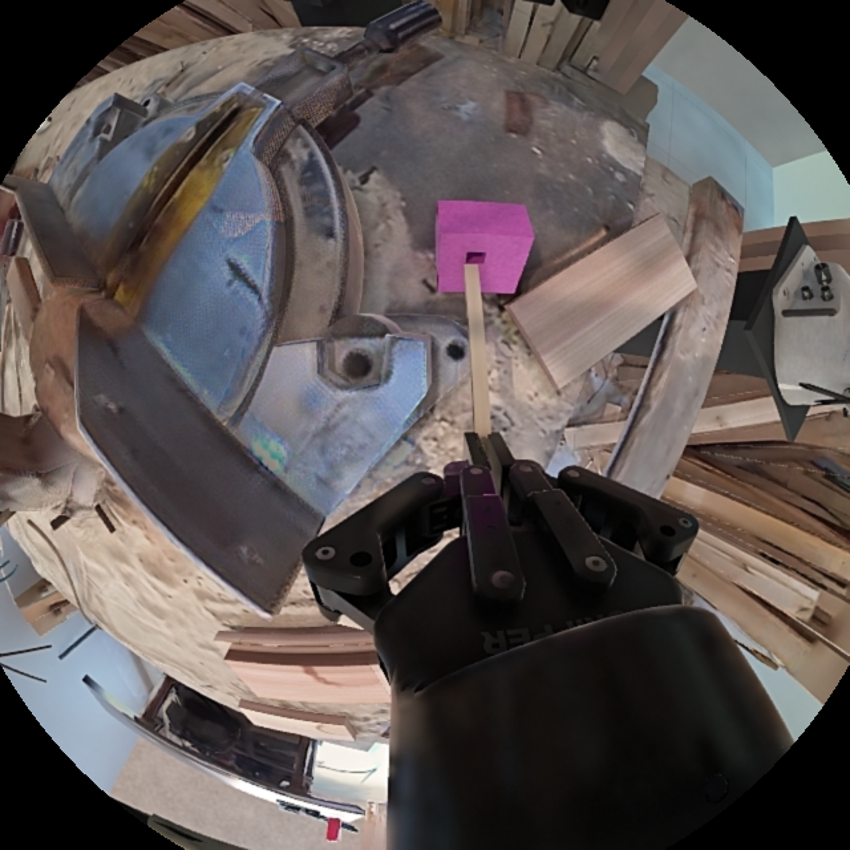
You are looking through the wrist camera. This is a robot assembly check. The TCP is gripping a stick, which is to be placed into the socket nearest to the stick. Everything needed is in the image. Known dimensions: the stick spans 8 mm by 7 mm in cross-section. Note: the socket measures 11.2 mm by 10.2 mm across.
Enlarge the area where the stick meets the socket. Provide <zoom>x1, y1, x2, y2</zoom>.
<zoom>370, 180, 510, 320</zoom>
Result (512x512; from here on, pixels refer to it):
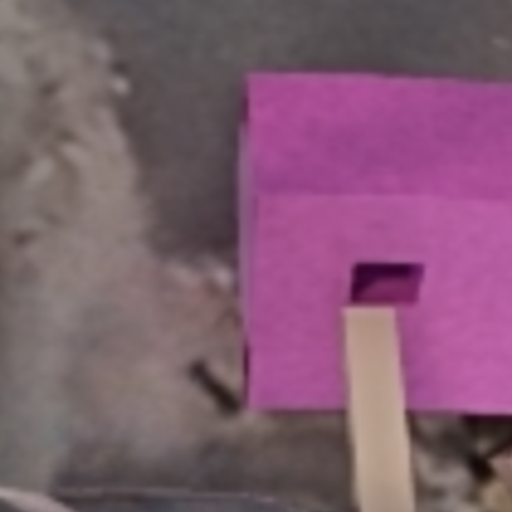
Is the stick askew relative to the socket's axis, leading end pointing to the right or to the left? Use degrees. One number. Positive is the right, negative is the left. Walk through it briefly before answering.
Leading end at (366, 319)
20 mm back along its center line: (376, 423)
If it were straight, that would be at (377, 417)
The difference has a component of 1.6 px to the left
At about 6.53 px/mm, that's 1.6 / 6.53 = 0.2 mm
Its rear end leans asin(0.2 / 20) = 1° that way, so its leading end points to the right
So: 1
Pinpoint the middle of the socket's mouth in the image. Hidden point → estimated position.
(386, 283)
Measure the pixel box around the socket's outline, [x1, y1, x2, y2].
[348, 261, 425, 305]
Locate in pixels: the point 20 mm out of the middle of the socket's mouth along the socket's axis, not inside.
(398, 379)
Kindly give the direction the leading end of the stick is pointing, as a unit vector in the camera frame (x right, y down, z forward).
[-0.02, -0.99, 0.14]
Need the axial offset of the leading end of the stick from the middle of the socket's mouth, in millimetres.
4.5
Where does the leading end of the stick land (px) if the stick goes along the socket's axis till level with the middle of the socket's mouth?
(364, 298)
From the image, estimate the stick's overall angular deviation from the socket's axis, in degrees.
6
